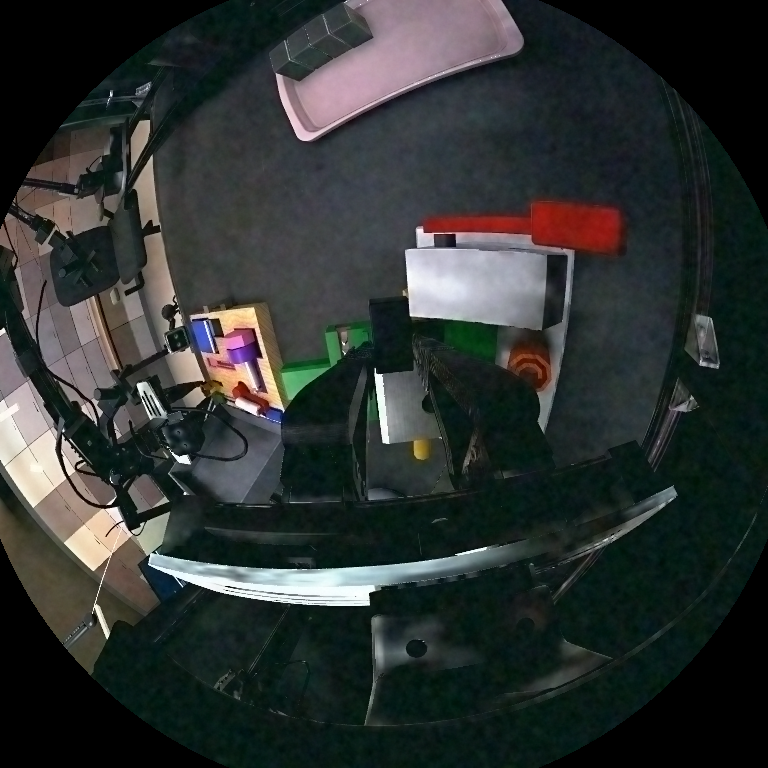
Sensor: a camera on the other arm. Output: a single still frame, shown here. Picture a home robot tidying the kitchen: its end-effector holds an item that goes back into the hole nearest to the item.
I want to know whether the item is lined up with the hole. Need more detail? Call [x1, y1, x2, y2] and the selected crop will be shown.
[160, 350, 260, 450]
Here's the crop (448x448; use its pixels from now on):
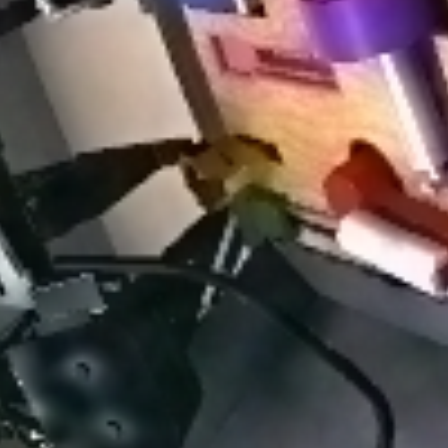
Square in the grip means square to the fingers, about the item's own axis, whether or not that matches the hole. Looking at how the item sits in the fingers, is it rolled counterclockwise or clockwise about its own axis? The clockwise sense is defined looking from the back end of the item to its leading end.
clockwise
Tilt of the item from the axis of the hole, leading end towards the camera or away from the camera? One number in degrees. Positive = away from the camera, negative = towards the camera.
-2
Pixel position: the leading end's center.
[249, 151]
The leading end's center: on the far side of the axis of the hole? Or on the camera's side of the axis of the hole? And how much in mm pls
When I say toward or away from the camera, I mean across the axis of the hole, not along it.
Can't tell exactly from this view: probably between 2.0 mm to the far side and 24.0 mm to the far side. A closer look or another angle would help.
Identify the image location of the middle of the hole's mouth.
[258, 148]
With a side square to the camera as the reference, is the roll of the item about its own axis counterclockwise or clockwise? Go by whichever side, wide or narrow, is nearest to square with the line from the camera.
clockwise
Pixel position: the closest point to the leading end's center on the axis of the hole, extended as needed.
[254, 151]
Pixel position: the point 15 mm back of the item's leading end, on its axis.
[220, 168]
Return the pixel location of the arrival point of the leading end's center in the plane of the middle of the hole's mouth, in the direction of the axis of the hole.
[252, 149]
